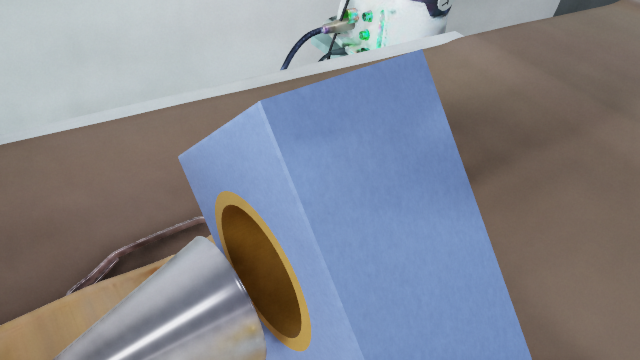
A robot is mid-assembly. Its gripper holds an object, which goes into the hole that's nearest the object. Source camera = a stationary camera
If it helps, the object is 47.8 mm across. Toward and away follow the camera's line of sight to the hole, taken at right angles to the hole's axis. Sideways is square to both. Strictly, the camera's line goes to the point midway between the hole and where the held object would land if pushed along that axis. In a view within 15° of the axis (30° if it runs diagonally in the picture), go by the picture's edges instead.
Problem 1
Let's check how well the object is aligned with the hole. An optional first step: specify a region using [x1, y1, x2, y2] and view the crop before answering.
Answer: [120, 110, 370, 360]
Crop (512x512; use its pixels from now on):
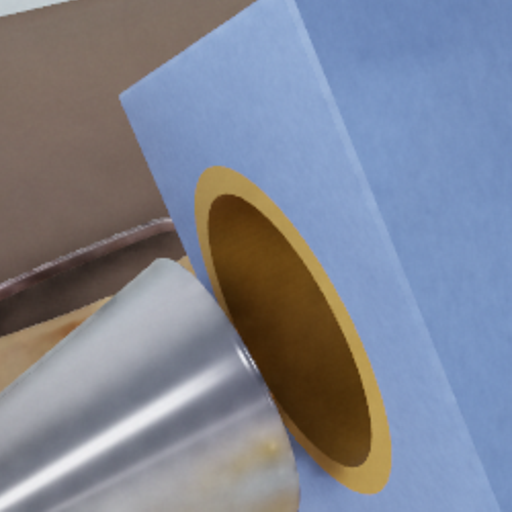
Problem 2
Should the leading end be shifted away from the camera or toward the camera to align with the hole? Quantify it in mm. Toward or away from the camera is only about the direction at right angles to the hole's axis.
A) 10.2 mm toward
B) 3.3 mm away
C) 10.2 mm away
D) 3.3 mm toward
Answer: A
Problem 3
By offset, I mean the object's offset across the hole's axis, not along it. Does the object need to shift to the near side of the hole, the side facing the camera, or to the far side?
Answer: near
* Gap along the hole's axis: 10.6 mm
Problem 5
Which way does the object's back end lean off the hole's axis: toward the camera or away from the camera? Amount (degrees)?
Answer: Toward, 2°
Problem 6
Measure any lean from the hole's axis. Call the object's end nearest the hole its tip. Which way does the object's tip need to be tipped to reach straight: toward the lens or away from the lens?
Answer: Toward the lens, by 2°.
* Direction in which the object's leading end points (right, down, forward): [0.77, -0.36, 0.53]
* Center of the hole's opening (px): [282, 331]
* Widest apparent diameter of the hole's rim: 304 px
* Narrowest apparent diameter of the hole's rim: 94 px
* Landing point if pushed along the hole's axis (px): [274, 356]
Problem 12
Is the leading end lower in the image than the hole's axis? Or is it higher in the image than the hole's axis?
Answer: Lower
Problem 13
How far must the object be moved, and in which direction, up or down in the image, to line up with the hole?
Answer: 3.0 mm up
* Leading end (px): [220, 387]
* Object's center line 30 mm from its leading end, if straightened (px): [41, 490]
